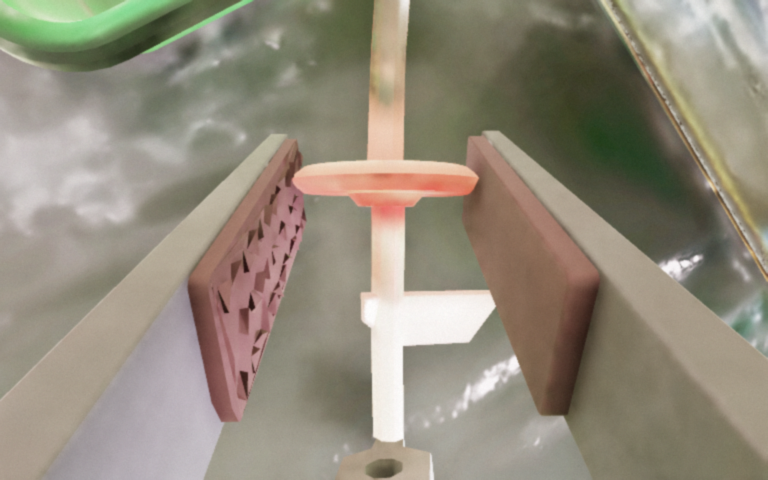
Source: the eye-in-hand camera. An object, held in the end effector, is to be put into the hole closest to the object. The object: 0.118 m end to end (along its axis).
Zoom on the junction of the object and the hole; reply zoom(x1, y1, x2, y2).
zoom(250, 210, 520, 480)
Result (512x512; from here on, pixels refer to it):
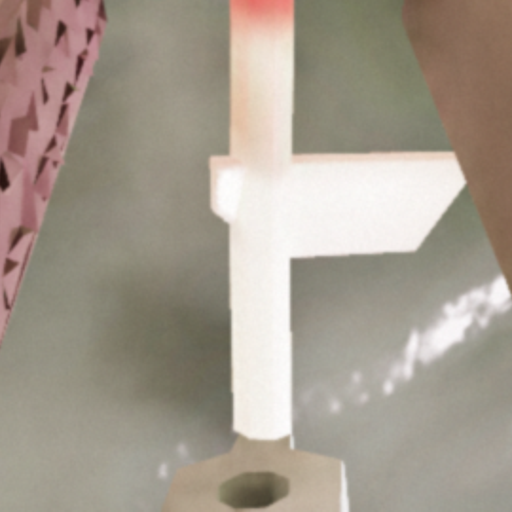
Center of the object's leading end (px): [262, 427]
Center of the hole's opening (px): [253, 489]
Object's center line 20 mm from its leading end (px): [263, 251]
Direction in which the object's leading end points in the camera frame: [-0.01, 1.00, 0.06]
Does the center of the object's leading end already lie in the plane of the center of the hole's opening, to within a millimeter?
No
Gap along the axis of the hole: 7 mm
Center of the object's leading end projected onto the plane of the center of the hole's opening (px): [268, 487]
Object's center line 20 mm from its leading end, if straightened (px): [242, 250]
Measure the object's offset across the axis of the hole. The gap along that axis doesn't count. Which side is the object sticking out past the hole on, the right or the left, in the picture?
right
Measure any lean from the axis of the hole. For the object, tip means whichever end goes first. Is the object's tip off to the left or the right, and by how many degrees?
The left, 7°
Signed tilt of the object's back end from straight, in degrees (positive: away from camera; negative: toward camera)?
-4°
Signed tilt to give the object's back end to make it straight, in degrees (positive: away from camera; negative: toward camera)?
+4°
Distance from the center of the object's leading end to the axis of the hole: 2 mm
